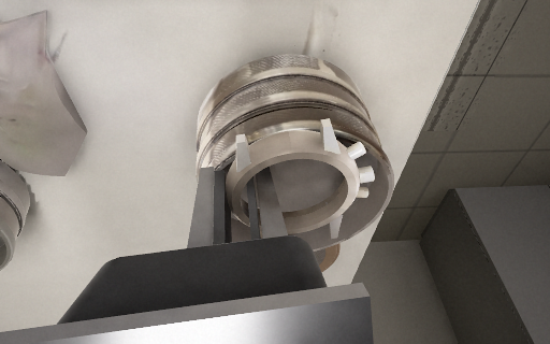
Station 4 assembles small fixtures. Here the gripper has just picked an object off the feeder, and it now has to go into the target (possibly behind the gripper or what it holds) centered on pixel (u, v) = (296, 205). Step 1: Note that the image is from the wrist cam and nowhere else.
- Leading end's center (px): (290, 175)
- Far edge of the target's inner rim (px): (304, 251)
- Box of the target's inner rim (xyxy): [203, 138, 387, 253]
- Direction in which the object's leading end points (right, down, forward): [-0.11, -0.72, 0.68]
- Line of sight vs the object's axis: 48°
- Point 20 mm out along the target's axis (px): (305, 255)
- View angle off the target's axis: 54°
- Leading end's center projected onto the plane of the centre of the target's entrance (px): (289, 171)
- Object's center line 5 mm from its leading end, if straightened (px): (292, 188)

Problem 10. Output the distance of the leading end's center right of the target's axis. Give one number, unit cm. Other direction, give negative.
-0.03

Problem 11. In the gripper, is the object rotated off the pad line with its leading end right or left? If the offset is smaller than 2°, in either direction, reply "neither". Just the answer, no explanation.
neither

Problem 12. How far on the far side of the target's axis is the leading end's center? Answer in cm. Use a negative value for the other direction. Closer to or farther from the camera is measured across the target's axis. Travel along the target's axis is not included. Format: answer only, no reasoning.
-1.81

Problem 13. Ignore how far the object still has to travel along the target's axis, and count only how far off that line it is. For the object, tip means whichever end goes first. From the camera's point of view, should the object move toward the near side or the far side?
Toward the far side.
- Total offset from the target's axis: 1.81 cm
